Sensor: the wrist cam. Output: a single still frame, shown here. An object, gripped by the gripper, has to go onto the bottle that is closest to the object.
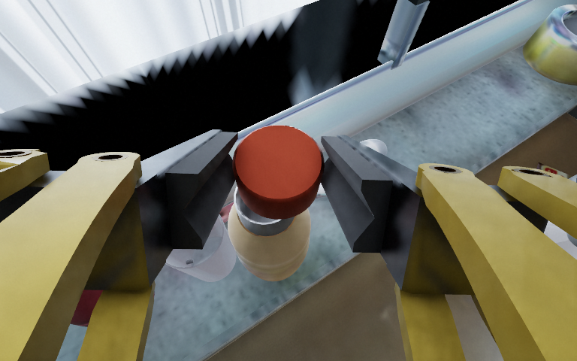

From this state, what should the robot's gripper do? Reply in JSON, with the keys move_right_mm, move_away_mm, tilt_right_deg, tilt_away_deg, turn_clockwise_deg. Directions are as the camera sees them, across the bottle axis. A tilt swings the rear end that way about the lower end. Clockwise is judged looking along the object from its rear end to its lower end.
{"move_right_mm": -7.7, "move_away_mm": 3.2, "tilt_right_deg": -1, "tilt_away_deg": 1, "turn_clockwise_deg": 0}
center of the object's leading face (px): (278, 181)
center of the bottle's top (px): (265, 195)
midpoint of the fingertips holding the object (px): (279, 154)
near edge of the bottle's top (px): (267, 226)
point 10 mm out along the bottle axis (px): (264, 188)
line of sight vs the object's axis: 28°
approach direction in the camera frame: [-0.01, 0.47, 0.88]
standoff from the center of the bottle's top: 22.4 mm
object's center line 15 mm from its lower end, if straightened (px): (277, 165)
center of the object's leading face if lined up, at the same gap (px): (262, 176)
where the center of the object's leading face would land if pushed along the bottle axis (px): (279, 199)
